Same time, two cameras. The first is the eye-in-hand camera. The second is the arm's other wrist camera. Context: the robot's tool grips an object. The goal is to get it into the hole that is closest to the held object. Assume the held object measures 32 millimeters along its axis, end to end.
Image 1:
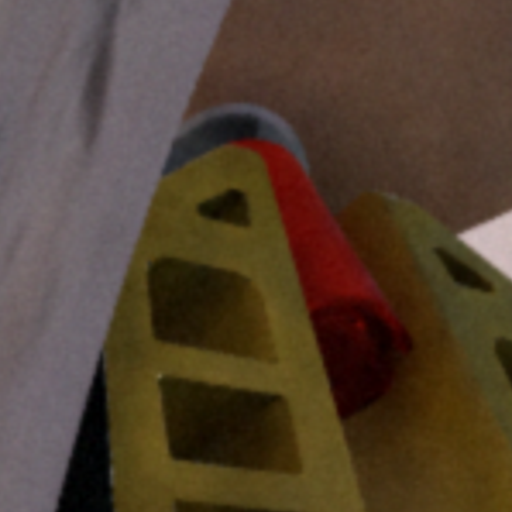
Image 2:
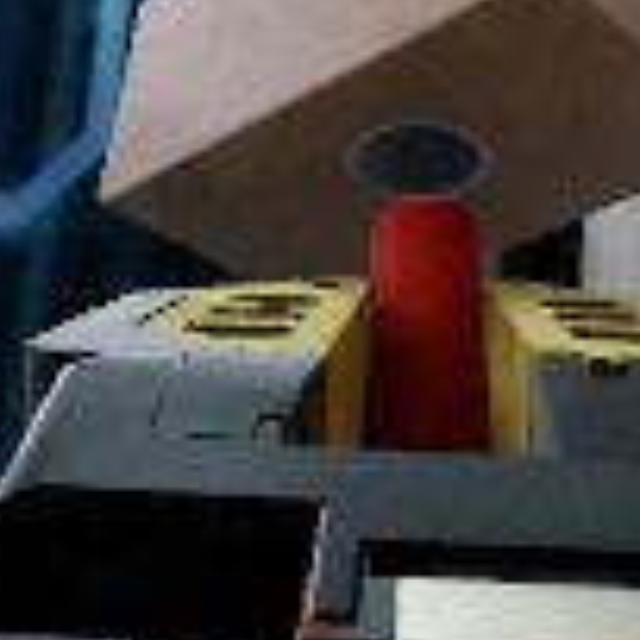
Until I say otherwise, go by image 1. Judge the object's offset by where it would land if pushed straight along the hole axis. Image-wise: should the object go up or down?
Down
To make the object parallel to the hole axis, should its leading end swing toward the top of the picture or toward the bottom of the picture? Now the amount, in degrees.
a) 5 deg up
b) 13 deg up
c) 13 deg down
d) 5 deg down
d
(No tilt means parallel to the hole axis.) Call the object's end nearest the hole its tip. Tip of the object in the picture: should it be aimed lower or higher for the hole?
lower
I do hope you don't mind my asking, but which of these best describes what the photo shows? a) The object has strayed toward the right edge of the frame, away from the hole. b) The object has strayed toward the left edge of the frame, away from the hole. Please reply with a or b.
b
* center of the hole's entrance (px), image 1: [229, 179]
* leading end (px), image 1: [244, 196]
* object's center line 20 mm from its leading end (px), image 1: [291, 291]
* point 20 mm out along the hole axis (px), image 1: [273, 248]
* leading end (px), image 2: [429, 232]
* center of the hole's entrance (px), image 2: [418, 161]
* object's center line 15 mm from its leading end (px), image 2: [427, 335]
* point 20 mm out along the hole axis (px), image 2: [418, 296]
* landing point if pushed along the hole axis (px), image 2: [428, 167]
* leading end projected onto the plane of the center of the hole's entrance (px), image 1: [223, 164]
